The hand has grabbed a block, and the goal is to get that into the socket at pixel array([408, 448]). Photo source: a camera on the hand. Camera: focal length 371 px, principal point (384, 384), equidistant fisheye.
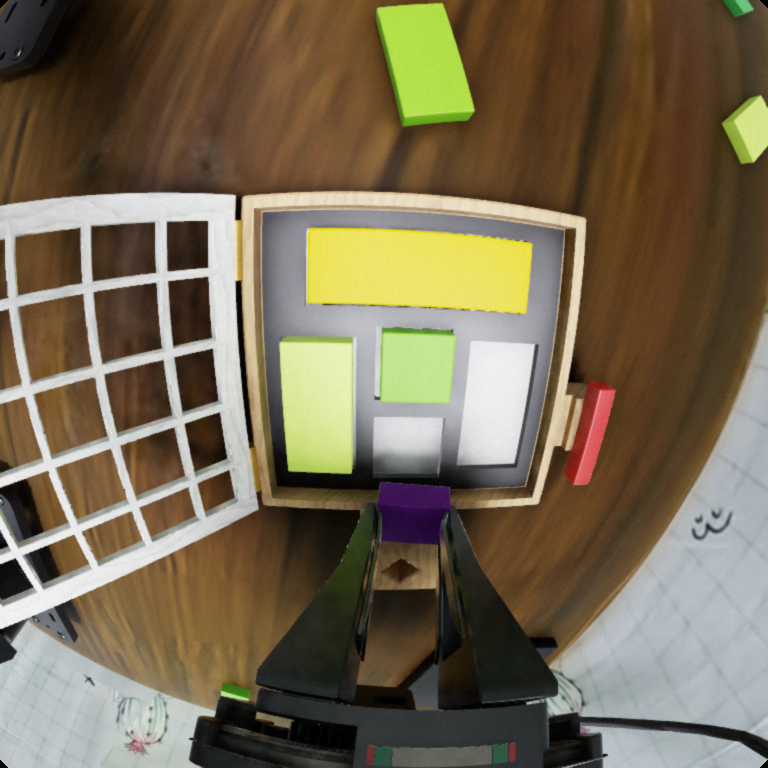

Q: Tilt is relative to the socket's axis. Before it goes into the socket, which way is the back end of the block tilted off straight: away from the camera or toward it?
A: The back end is tilted 15° away from the camera.
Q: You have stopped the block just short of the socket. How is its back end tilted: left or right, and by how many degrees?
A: Left, 9°
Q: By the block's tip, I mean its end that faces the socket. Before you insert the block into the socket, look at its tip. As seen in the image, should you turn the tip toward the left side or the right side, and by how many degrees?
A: The left side, 9 degrees
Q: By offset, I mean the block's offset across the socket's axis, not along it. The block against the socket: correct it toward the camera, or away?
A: toward the camera
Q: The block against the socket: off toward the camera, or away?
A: away
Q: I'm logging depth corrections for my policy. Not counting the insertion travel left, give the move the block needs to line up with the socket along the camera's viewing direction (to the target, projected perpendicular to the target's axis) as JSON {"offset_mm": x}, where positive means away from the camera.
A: {"offset_mm": -18}
